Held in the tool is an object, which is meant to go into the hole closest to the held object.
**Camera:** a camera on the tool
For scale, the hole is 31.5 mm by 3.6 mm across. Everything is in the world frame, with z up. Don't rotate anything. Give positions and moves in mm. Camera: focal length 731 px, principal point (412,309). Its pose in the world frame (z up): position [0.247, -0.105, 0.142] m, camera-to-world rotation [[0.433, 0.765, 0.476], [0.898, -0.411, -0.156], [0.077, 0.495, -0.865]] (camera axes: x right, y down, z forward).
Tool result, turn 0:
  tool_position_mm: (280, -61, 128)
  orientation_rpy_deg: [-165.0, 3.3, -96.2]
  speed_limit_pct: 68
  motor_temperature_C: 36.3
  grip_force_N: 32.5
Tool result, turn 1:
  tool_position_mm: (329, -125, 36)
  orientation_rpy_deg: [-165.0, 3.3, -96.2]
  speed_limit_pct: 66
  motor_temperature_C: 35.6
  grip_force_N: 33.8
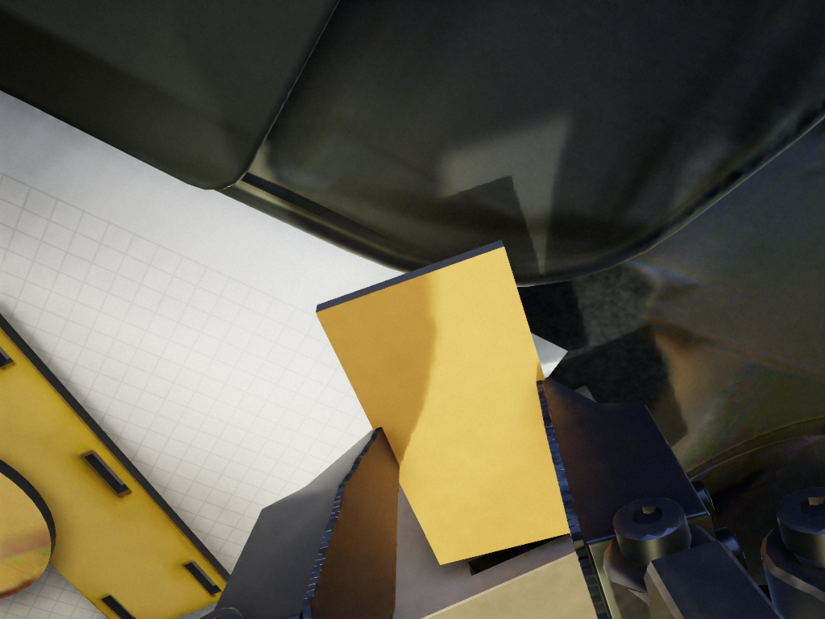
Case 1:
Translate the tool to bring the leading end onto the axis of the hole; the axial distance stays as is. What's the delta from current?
(0, 5, -2)
